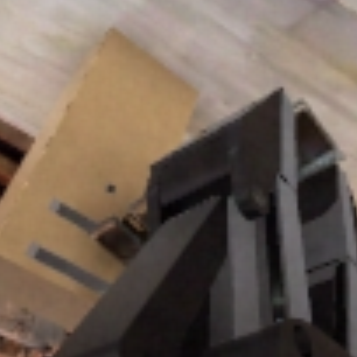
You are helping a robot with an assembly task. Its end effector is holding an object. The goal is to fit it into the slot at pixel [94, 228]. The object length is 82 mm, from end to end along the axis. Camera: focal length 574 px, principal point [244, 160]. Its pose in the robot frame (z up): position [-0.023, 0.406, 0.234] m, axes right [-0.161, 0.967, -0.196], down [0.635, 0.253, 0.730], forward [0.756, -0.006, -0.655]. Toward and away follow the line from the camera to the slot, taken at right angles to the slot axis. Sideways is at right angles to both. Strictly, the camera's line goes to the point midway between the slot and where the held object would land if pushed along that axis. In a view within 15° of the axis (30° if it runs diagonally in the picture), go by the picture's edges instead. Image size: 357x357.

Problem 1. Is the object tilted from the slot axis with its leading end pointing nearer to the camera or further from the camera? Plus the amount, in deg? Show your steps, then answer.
If it were straight, the object would be seen about 34° from end-on
It's seen about 58° from end-on
Its rear end leans 58 - 34 = 24° further from the camera, so its leading end points nearer to the camera
Answer: Nearer, 24°
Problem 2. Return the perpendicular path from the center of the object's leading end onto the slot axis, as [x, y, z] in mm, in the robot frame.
[-5.0, -8.0, -6.8]
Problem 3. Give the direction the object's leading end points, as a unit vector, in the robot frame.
[0.66, -0.67, 0.33]
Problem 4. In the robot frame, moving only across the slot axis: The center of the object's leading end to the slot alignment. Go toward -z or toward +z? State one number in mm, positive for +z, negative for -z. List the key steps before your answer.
Move toward the bottom of the picture ≈ -11.6 mm, along [0.46, 0.73, 0.50]
Move further from the camera ≈ 1.1 mm, along [0.27, 0.43, -0.86]
z: -11.6 × 0.5 + 1.1 × -0.86 = -6.7 mm
Answer: -6.7
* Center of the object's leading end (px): [115, 255]
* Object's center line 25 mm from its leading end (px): [174, 221]
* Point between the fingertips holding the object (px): [278, 156]
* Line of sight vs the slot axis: 34°
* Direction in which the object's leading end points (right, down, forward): [-0.82, 0.49, 0.29]
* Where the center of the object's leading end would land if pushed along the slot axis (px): [110, 258]
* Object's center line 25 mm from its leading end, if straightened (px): [156, 231]
